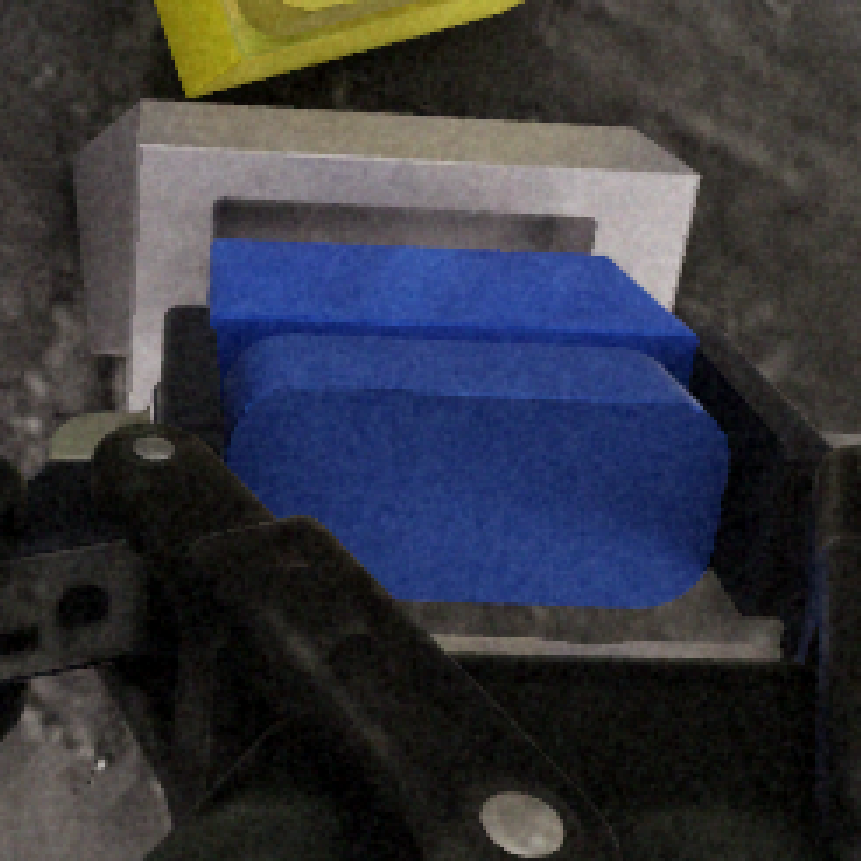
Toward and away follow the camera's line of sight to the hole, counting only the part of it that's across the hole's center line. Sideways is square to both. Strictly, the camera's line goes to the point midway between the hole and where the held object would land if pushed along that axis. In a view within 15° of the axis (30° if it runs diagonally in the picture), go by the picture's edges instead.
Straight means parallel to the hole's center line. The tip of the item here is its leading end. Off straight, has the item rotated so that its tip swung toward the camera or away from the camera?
Away from the camera
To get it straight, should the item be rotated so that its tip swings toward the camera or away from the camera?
Toward the camera
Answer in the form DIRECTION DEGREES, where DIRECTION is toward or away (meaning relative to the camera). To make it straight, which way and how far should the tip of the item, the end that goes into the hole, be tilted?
toward 5
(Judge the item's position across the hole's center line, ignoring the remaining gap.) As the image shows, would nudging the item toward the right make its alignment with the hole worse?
No
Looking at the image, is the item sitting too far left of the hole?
Yes
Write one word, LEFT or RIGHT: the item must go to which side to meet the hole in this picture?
RIGHT
